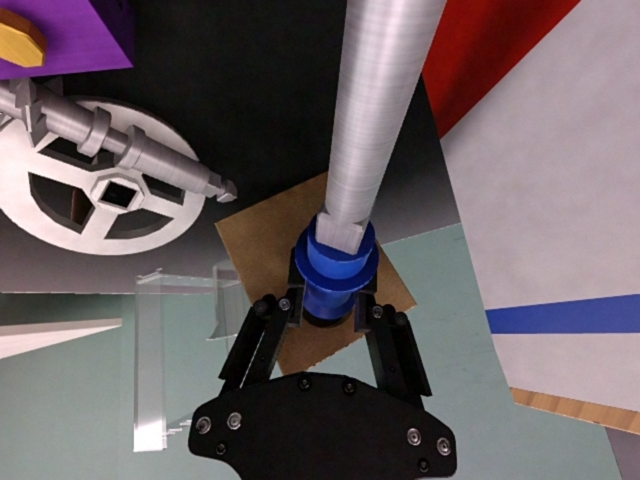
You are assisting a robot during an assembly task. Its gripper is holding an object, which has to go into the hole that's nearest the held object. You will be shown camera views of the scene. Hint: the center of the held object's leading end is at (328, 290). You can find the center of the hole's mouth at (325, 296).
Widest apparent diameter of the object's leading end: 58 px
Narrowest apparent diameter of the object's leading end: 55 px
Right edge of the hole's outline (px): (356, 296)
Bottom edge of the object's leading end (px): (329, 319)
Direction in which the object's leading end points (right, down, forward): [-0.05, 0.51, 0.86]
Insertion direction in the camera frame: [-0.02, 0.30, 0.95]
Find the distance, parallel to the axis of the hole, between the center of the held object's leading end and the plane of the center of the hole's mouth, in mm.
Hard to tell from nearly end-on: about 4 to 20 mm. A side view would settle it.
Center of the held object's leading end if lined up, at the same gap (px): (326, 294)
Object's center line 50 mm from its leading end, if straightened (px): (335, 275)
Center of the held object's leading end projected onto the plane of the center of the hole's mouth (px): (327, 291)
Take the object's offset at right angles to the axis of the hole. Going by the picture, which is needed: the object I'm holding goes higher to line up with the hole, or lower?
lower
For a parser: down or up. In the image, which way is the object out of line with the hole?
up
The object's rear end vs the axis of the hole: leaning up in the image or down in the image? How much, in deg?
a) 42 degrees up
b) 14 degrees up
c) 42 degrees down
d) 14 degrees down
b
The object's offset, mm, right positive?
1 mm
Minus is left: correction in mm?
-1 mm
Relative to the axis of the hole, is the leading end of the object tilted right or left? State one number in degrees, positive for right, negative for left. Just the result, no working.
-2
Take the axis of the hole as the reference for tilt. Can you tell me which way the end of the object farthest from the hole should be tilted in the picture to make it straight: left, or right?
Left
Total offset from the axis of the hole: 3 mm
